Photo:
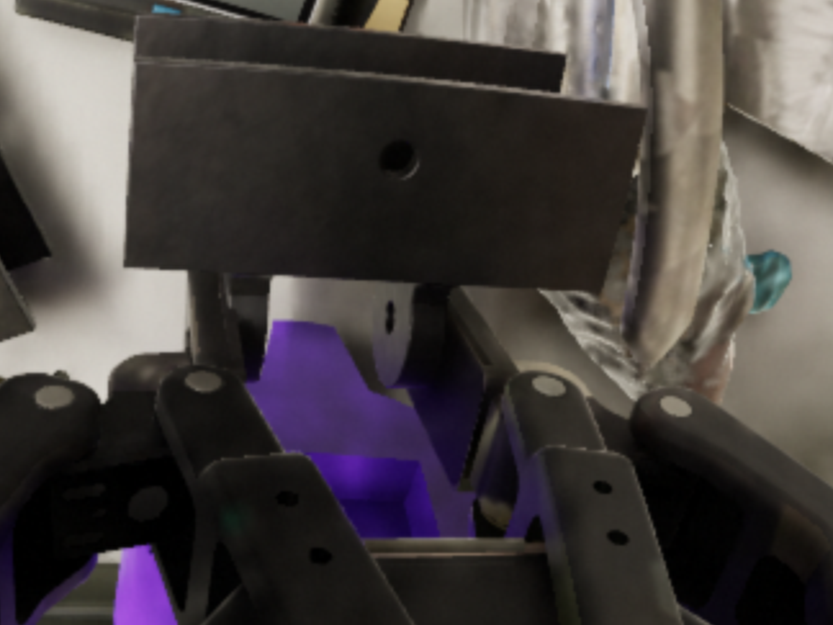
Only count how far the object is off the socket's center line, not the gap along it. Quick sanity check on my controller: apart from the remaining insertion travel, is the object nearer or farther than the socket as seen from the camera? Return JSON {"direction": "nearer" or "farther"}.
{"direction": "farther"}
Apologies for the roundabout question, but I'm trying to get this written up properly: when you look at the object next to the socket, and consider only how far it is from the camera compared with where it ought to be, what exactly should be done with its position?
Move it closer to the camera
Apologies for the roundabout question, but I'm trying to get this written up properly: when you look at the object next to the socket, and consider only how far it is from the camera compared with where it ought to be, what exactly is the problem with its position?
It's too far from the camera
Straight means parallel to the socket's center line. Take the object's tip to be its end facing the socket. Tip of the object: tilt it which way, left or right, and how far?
4.0° to the left
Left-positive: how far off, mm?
9.8 mm
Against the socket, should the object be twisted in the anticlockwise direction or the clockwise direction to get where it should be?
clockwise
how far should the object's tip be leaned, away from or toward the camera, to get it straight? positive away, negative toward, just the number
+3.3°
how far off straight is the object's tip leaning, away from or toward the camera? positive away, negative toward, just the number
-3.3°
